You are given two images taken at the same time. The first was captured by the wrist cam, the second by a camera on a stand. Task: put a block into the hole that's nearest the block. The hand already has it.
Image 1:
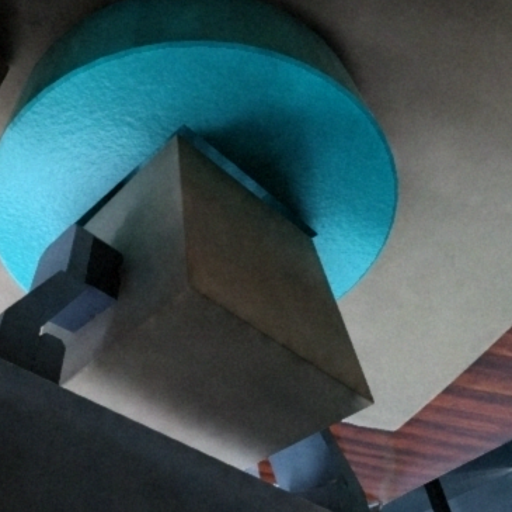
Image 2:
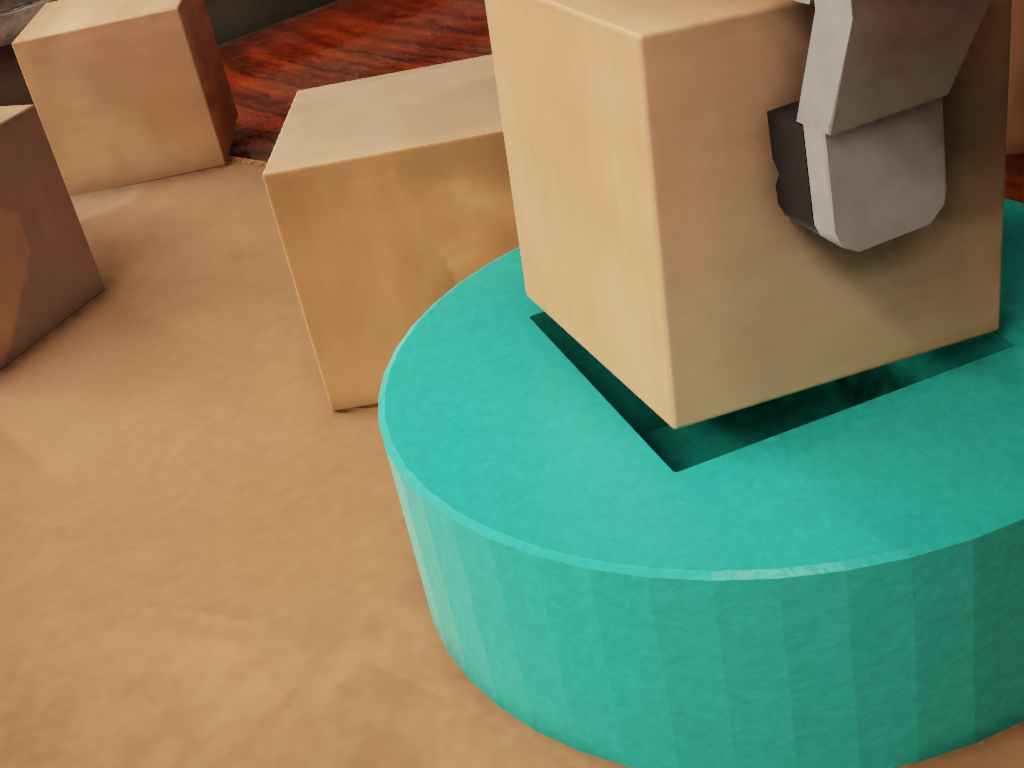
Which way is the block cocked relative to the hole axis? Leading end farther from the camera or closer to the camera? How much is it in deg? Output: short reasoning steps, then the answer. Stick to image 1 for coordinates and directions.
If it were straight, the block would be seen about 45° from end-on
It's seen about 41° from end-on
Its tail end leans 45 - 41 = 4° closer to the camera, so its leading end points farther from the camera
Answer: Farther, 4°
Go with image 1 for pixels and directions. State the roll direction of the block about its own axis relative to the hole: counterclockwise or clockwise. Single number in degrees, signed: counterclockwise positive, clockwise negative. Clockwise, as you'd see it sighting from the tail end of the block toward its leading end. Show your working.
Across its leading end, its midline runs from x=128, y=292 to x=250, y=189
Matched to the hole, that would run from x=127, y=291 to x=252, y=190
So it's rolled about 1° counterclockwise
Answer: 1
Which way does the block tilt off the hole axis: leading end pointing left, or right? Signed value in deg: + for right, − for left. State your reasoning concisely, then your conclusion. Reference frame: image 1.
Leading end at x=184, y=245
50 mm back along its center line: x=196, y=377
If it were straight, that would be at x=190, y=385
The difference has a component of 6.6 px right
At about 3.97 px/mm, that's 6.6 / 3.97 = 1.7 mm
Its tail end leans asin(1.7 / 50) = 2° that way, so its leading end points left
Answer: -2
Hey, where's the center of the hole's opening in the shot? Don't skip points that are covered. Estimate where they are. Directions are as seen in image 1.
x=186, y=236
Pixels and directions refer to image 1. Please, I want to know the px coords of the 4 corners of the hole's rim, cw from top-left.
x=57, y=237, x=184, y=123, x=319, y=234, x=188, y=316
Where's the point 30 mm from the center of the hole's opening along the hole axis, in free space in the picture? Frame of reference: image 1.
x=190, y=308
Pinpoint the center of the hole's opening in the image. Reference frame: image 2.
x=751, y=329
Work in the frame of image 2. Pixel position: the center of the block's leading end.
x=744, y=312
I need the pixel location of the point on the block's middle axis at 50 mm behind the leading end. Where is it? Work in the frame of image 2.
x=731, y=21
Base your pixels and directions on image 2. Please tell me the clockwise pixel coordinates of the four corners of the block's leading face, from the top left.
x=525, y=296, x=796, y=223, x=1001, y=331, x=673, y=431
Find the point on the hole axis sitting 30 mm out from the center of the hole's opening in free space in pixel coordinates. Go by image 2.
x=735, y=169
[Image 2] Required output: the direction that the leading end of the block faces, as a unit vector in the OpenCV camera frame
[0.12, 0.88, 0.45]
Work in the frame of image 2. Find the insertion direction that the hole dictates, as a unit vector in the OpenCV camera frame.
[0.18, 0.85, 0.50]
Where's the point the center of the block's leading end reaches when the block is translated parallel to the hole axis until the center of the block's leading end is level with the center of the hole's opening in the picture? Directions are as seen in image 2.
x=746, y=331
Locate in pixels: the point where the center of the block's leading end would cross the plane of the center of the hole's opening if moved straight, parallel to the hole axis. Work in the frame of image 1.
x=184, y=237
